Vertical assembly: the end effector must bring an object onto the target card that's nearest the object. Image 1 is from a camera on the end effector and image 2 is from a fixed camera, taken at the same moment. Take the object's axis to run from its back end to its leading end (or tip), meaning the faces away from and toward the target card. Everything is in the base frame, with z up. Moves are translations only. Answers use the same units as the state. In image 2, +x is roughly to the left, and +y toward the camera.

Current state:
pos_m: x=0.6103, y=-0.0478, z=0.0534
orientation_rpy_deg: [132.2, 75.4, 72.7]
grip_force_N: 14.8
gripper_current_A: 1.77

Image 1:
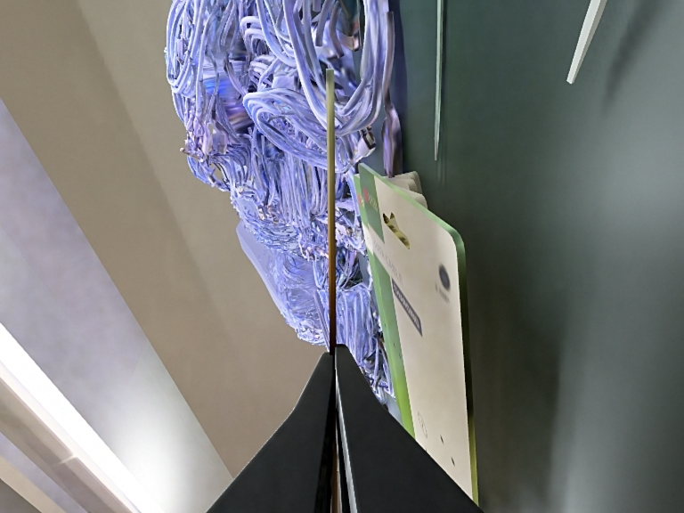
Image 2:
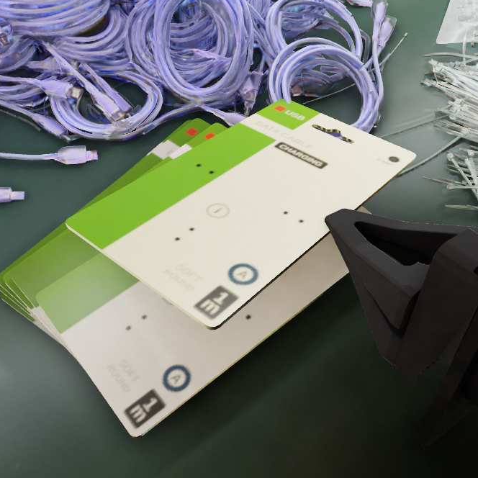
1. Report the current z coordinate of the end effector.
0.0534 m
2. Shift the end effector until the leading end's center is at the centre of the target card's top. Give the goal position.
x=0.6341, y=-0.0206, z=0.0231
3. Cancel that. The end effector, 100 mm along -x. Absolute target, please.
x=0.5103, y=-0.0478, z=0.0534
